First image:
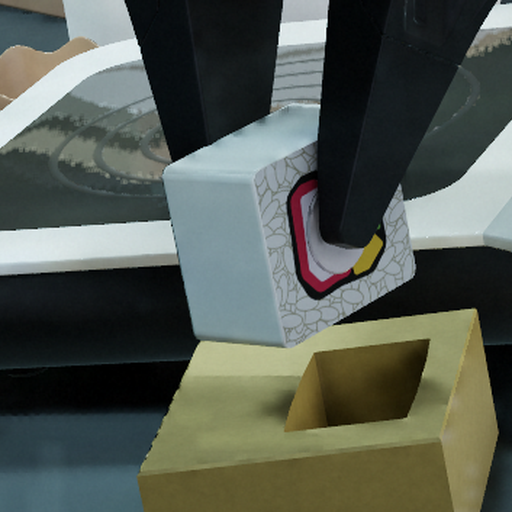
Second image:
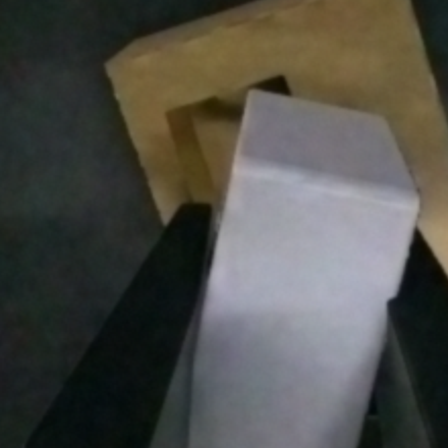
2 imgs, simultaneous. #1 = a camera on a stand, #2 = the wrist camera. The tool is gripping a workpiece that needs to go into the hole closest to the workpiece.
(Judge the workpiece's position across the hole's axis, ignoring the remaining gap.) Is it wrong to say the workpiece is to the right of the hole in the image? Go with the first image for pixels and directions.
Yes
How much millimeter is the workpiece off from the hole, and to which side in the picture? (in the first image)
6 mm to the left
